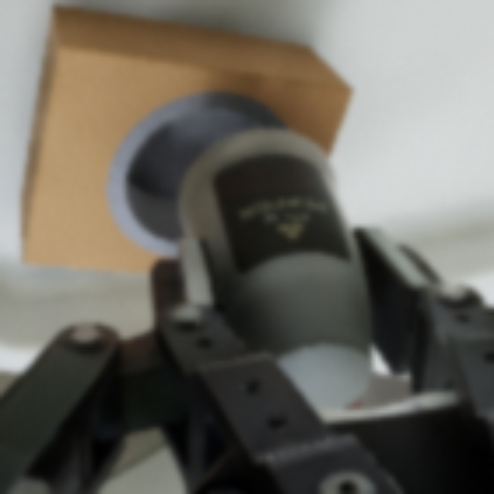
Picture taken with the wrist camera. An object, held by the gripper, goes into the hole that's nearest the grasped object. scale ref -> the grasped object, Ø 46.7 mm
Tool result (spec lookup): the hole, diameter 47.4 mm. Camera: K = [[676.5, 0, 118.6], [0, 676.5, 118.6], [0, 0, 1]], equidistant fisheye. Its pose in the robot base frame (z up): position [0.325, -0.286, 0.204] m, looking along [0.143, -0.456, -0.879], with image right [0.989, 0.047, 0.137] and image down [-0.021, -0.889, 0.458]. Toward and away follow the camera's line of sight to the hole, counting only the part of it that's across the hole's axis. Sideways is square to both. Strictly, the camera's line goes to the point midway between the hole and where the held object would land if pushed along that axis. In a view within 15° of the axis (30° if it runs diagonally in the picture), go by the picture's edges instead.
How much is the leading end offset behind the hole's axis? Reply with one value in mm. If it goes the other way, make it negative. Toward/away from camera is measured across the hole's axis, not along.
7
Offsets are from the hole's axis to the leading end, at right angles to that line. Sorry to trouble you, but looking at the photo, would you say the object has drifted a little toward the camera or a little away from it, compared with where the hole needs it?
away
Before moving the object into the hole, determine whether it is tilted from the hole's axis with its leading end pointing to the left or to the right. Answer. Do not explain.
right
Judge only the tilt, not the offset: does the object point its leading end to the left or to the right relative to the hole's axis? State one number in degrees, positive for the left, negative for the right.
-8
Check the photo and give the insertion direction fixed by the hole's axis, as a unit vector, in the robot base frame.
[0.00, 0.00, -1.00]
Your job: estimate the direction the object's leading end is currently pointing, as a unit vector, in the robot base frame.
[0.14, 0.03, -0.99]
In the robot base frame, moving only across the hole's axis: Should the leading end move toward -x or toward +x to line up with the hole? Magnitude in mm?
-x, 14 mm
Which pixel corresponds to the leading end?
(257,197)
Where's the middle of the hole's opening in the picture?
(203,181)
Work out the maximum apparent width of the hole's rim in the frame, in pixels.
159 px
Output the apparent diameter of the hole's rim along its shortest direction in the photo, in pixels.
128 px
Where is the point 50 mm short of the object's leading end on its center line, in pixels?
(292,321)
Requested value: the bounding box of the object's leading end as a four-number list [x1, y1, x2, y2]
[177, 126, 334, 259]
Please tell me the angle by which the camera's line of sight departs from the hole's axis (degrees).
36°
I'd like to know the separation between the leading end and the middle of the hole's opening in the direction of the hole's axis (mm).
10 mm
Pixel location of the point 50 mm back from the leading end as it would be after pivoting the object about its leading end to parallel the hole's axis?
(321,315)
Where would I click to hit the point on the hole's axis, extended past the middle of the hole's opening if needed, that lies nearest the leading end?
(212,199)
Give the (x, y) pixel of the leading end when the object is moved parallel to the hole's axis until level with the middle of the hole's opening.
(247,179)
